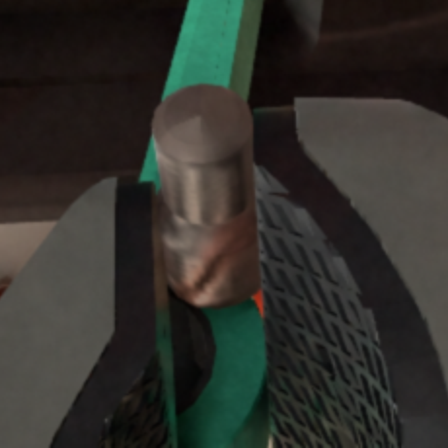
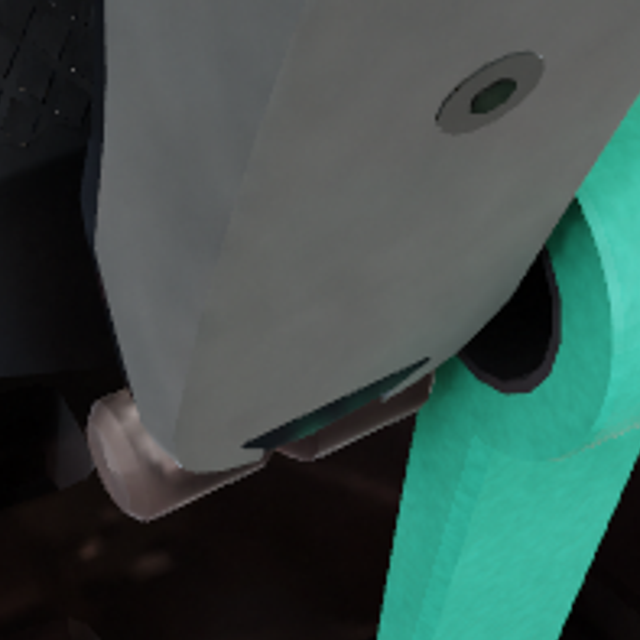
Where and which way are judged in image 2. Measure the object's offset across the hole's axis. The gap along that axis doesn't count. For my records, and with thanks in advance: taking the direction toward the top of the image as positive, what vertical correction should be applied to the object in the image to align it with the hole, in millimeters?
+1.2 mm
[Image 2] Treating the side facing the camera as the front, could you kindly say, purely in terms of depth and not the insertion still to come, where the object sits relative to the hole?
Behind it
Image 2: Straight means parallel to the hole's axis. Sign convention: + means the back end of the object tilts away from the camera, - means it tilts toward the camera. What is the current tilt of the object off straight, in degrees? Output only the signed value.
+3
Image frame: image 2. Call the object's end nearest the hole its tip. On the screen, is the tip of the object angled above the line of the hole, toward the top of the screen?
Yes
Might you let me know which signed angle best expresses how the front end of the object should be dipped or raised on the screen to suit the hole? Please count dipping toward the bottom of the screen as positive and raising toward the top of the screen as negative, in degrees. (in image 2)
+5°
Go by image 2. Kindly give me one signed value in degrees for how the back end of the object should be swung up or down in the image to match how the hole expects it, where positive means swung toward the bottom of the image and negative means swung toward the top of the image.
-5°
